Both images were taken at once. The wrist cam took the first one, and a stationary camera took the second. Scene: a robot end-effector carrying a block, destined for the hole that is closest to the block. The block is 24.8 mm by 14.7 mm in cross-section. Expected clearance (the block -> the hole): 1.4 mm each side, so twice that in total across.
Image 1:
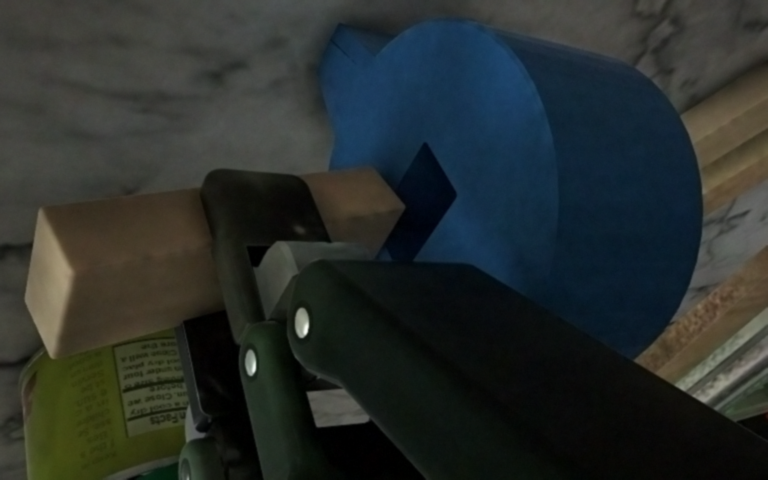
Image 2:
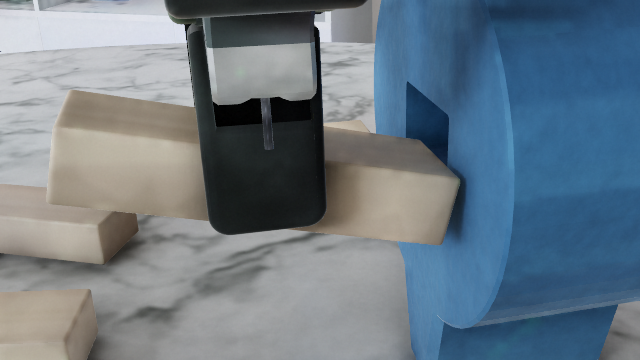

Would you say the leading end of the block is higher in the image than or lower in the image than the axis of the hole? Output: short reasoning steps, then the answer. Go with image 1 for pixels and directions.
Leading end at [368, 221], hole at [412, 210]
Gap along the axis ≈ 2.7 mm
Pushed straight in, it lands at [378, 222]
Its miss has a component of 12.8 px toward the bottom of the picture
Scale that way ≈ 4.19 px/mm
Offset = 12.8 / 4.19 = 3.1 mm
=> Lower
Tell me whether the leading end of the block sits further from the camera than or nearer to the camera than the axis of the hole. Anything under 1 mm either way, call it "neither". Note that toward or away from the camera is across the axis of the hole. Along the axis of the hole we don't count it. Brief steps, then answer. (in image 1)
Image 1: leading end at [368, 221], hole at [412, 210]
Image 2: leading end at [431, 190], hole at [425, 134]
Let g be the gap along the axis, d the offset away from image 1's camera, and s the offset downward in image 1
s ≈ 3.1 mm
In image 1 it looks 10.7 mm out along the axis: 0.81 g + 0.59 d - 0.01 s = 10.7
In image 2 it looks 11.9 mm across the axis (down is positive): 0.91 d - 0.41 s = 11.9
Solving: g = 2.7 mm, d = 14.5 mm
=> Further
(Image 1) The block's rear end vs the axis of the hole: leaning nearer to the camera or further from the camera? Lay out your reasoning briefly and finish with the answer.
If it were straight, the block would be seen about 58° from end-on
It's seen about 48° from end-on
Its rear end leans 58 - 48 = 10° nearer to the camera, so its leading end points further from the camera
=> Nearer
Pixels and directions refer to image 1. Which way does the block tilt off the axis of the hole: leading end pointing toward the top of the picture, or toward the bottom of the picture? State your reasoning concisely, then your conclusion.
Leading end at [368, 221]
50 mm back along its center line: [182, 259]
If it were straight, that would be at [162, 215]
The difference has a component of 41.8 px toward the bottom of the picture
At about 4.99 px/mm, that's 41.8 / 4.99 = 8.4 mm
Its rear end leans asin(8.4 / 50) = 10° that way, so its leading end points toward the top of the picture
=> Up
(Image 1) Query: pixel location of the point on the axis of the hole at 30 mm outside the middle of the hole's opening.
[294, 205]
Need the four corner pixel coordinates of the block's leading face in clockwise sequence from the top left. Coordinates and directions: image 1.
[372, 164], [408, 206], [364, 276], [334, 235]
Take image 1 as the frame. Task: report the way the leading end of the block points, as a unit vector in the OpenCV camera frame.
[0.71, -0.16, 0.68]
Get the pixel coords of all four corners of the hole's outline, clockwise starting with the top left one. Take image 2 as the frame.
[406, 80], [449, 116], [446, 194], [405, 149]
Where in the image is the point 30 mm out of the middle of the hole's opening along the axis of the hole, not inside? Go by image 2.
[293, 148]
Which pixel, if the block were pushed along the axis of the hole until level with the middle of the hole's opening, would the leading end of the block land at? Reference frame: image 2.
[443, 188]
